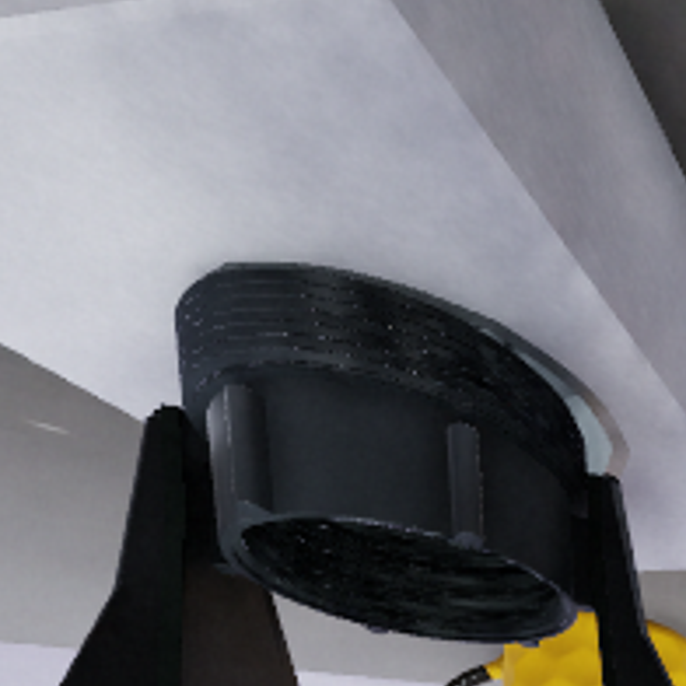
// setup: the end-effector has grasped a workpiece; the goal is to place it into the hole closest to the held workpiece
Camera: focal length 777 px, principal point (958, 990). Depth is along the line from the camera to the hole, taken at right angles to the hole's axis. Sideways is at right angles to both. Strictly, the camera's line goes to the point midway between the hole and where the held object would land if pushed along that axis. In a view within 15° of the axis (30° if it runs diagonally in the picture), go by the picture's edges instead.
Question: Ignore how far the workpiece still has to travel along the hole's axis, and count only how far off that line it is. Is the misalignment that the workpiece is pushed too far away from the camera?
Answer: No

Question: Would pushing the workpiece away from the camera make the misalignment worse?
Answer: No

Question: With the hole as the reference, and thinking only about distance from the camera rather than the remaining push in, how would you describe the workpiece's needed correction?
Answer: Further from the camera

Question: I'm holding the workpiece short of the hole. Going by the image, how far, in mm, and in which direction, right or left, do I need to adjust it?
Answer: 4.3 mm, right
